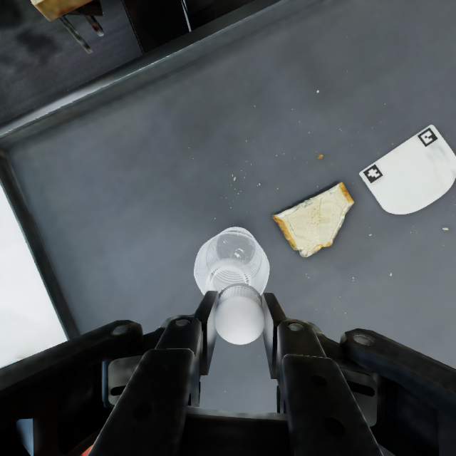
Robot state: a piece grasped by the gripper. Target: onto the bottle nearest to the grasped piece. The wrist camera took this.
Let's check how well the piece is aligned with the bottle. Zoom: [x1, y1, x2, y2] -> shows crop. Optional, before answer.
[180, 260, 300, 380]
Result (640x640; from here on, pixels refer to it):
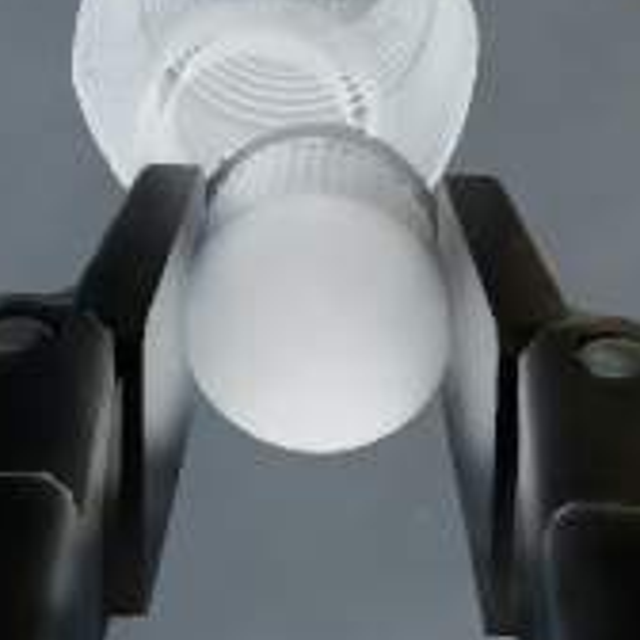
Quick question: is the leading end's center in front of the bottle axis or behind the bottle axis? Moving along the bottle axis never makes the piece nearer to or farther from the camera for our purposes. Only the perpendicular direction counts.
behind
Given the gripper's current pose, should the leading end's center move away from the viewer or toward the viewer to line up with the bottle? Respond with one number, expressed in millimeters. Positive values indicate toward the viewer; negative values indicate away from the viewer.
7
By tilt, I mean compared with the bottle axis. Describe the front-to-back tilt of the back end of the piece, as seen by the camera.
Leaning away from the camera
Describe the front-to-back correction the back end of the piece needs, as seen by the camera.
Leaning toward the camera
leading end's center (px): (316, 245)
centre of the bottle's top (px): (254, 153)
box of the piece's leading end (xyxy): [188, 119, 446, 368]
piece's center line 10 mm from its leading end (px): (315, 291)
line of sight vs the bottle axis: 18.9°
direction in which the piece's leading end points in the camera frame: [0.06, -0.08, 0.99]
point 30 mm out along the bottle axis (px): (231, 272)
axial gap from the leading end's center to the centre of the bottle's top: 5 mm
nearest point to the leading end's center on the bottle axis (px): (251, 168)
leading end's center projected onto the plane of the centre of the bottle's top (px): (317, 227)
